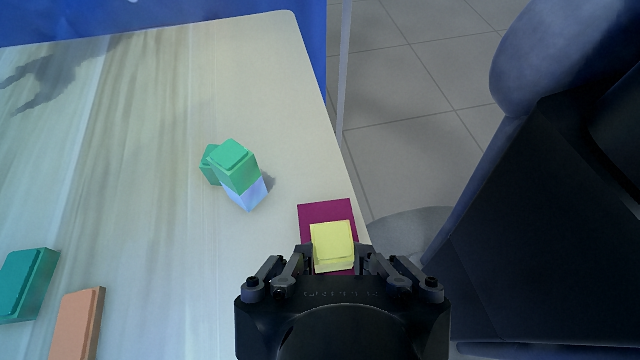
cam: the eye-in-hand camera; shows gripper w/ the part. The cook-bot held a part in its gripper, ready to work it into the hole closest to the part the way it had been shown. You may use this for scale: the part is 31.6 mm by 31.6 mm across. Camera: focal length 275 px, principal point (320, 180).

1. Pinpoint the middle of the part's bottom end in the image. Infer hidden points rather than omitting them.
(331, 252)
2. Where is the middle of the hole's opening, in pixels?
(330, 253)
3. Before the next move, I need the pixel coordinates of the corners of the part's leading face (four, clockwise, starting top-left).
(311, 237), (345, 233), (351, 268), (315, 273)
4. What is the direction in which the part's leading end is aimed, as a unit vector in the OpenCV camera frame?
[0.01, 0.46, 0.89]
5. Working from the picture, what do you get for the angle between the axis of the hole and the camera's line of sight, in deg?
17.0°
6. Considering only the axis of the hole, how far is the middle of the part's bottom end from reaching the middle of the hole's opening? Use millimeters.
Can't tell exactly from this far: roughly 0 to 10 mm. A closer look would help.
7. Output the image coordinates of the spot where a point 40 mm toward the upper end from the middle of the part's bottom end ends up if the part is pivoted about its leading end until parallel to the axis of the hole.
(332, 236)
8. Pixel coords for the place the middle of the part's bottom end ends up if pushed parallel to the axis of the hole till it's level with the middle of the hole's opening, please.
(330, 253)
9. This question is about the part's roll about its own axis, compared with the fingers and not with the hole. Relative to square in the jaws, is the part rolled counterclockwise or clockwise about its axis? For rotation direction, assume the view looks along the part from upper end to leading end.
Counterclockwise
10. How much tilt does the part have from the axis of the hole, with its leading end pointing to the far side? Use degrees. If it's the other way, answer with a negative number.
4.8
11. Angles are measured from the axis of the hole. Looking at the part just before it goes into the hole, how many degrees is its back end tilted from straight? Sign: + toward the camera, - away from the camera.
+4.8°
